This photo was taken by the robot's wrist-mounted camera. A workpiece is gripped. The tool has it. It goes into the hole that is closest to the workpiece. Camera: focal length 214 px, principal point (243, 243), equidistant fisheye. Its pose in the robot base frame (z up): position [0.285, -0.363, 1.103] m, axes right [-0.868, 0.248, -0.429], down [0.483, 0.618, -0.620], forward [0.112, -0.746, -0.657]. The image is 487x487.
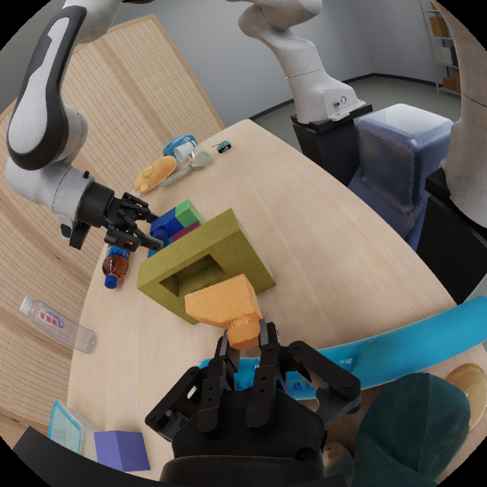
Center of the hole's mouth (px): (192, 278)
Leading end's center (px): (219, 291)
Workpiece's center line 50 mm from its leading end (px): (230, 340)
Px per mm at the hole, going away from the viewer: 0.6
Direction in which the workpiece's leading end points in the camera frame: [-0.23, -0.72, 0.65]
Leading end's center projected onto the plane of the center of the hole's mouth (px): (215, 272)
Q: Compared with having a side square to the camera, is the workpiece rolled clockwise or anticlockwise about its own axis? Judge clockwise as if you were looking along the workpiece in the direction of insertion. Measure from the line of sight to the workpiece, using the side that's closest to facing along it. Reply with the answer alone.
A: Anticlockwise
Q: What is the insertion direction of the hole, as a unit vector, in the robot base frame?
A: [0.00, -1.00, 0.00]
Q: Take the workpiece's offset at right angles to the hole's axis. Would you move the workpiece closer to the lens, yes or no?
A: No
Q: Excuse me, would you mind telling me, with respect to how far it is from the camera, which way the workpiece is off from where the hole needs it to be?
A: Too near the camera
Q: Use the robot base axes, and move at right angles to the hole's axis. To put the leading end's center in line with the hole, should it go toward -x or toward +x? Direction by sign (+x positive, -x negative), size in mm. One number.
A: 23.5
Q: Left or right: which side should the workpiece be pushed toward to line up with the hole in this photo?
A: left
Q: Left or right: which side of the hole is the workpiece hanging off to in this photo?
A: right
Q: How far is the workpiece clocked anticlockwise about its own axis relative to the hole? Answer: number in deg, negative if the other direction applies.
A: -6
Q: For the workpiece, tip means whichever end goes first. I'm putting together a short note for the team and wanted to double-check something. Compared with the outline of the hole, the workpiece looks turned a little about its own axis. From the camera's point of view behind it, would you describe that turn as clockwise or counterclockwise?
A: Clockwise
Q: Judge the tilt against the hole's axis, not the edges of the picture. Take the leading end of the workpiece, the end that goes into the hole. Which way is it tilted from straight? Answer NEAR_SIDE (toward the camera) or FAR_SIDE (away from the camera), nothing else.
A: NEAR_SIDE
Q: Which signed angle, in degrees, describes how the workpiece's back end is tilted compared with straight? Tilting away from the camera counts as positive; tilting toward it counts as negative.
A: +8°
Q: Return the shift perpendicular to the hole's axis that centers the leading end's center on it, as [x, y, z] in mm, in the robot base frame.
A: [23.5, 0.0, 8.1]
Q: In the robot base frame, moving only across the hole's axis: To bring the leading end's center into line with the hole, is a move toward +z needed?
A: Yes
